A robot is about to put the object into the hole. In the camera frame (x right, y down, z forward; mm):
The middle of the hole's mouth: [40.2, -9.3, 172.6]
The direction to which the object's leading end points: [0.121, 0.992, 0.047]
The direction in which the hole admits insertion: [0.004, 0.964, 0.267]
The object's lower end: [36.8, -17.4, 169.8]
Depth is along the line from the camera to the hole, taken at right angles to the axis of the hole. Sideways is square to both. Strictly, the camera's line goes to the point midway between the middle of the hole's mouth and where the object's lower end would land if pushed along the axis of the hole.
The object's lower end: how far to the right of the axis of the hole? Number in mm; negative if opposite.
-3
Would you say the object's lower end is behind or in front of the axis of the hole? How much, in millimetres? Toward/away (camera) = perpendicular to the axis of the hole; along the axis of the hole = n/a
in front, 1 mm
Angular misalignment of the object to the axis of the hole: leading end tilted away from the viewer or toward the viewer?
toward
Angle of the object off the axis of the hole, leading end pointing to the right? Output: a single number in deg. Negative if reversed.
+9
